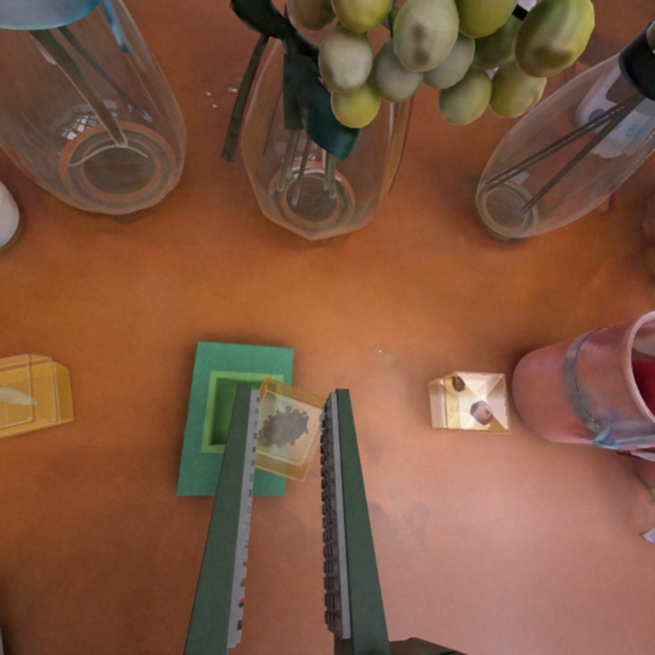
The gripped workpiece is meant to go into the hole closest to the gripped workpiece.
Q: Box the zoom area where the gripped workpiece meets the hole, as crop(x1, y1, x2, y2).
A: crop(170, 290, 410, 530)
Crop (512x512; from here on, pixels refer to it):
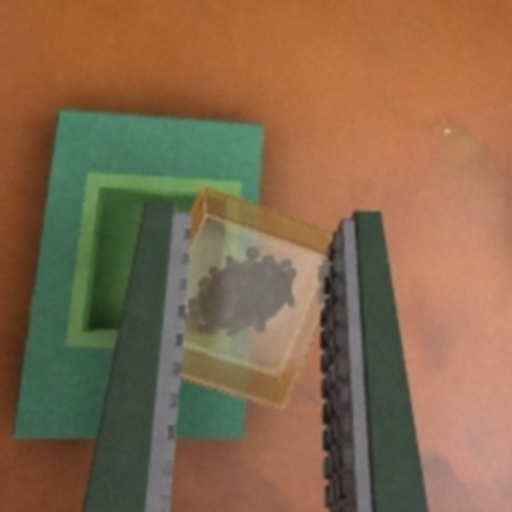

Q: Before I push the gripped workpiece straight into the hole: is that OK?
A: No. Swing the gripped workpiece's rear end 20° toward the top of the picture, pivoting on its leading end. Roll it 17° anticlockwise, as seen from its rear end. Shift the gripped workpiece 18.0 mm to the left and 5.0 mm toward the top of the picture. Then slide it straight in.

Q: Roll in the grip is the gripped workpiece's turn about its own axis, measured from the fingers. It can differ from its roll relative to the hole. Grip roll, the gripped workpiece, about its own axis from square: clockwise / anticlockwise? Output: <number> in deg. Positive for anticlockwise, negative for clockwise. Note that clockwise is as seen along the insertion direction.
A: -17

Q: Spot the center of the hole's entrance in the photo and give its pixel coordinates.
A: (157, 260)

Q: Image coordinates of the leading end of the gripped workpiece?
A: (241, 282)

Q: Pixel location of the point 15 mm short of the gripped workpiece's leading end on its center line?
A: (244, 311)

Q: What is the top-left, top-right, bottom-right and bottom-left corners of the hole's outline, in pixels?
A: (99, 186), (228, 194), (217, 335), (81, 331)

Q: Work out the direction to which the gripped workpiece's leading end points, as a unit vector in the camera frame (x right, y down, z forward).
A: [-0.16, -0.08, 0.98]

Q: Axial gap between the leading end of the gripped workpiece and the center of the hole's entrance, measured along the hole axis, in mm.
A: Unclear when looking along the axis: probably 24 to 43 mm. A look from the side would settle it.

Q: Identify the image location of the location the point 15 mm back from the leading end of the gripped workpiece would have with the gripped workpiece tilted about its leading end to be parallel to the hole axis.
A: (246, 281)

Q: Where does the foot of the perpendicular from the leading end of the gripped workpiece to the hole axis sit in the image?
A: (150, 255)

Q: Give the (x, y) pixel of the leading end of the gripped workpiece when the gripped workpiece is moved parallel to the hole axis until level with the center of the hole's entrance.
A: (234, 282)
